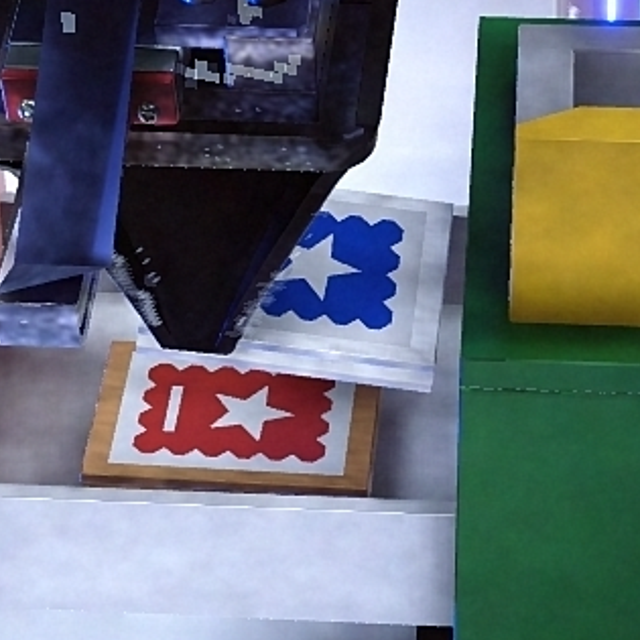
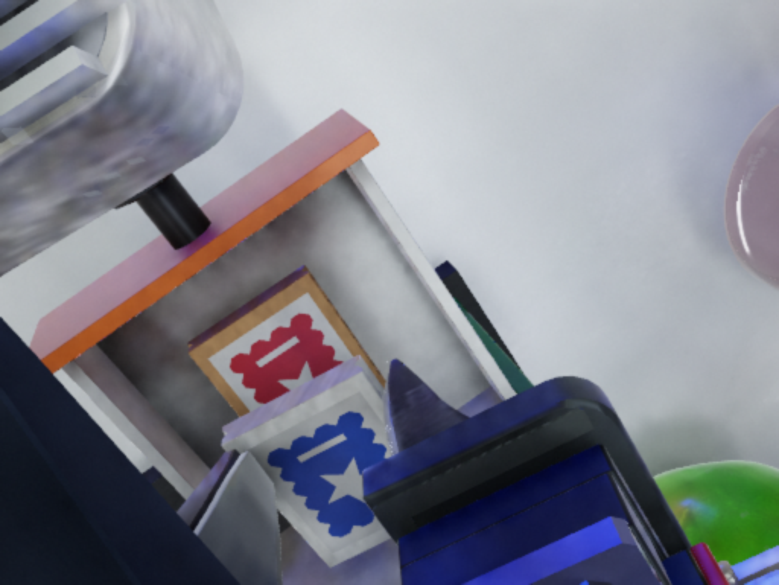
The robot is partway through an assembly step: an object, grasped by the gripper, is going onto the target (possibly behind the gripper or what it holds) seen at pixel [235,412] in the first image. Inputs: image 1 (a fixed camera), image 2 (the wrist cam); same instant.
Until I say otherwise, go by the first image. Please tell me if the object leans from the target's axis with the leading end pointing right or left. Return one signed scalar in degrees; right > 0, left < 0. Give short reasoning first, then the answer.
Leading end at [296, 291]
10 mm back along its center line: [300, 243]
If it were straight, that would be at [295, 234]
The difference has a component of 5.5 px right
At about 7.14 px/mm, that's 5.5 / 7.14 = 0.8 mm
Its tail end leans asin(0.8 / 10) = 5° that way, so its leading end points left
=> -5

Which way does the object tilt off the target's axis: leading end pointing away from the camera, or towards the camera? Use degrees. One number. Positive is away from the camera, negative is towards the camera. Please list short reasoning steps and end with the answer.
Leading end at [296, 291]
10 mm back along its center line: [300, 243]
If it were straight, that would be at [295, 234]
The difference has a component of 8.2 px towards the camera
At about 4.23 px/mm, that's 8.2 / 4.23 = 1.9 mm
Its tail end leans asin(1.9 / 10) = 11° that way, so its leading end points away from the camera
=> 11

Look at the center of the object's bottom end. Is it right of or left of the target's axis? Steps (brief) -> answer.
Leading end at [296, 291], target at [235, 412]
Gap along the axis ≈ 22.1 mm
Pushed straight on, it lands at [298, 411]
Its miss has a component of 63.2 px right
Scale that way ≈ 6.82 px/mm
Offset = 63.2 / 6.82 = 9.3 mm
=> Right

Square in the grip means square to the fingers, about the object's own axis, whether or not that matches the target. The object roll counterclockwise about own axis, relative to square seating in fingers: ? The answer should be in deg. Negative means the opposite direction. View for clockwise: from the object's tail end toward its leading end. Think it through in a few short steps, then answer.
Across its leading end, its midline runs from [152, 272] to [440, 310]
Square in the fingers, that would run from [152, 273] to [440, 309]
So it's rolled about 1° clockwise
=> -1

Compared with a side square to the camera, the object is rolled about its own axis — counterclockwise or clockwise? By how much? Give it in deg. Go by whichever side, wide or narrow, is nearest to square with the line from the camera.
Clockwise, 2°

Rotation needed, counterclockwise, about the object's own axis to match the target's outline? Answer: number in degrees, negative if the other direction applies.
0

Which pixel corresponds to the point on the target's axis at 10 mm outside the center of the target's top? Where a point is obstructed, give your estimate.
[233, 359]

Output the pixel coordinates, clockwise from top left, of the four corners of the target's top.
[111, 338], [386, 354], [366, 491], [77, 473]

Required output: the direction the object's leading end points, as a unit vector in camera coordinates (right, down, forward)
[-0.05, 0.65, 0.76]

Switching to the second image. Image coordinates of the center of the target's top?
[299, 382]

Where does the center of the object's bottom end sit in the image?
[342, 457]

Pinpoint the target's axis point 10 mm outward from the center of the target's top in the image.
[305, 402]

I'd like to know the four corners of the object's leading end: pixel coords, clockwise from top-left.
[221, 426], [359, 353], [453, 485], [328, 547]

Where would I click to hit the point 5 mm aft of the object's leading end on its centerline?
[344, 473]

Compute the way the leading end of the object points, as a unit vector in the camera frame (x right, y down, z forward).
[-0.13, -0.50, 0.85]

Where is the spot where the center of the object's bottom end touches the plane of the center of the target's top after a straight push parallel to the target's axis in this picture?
[325, 408]
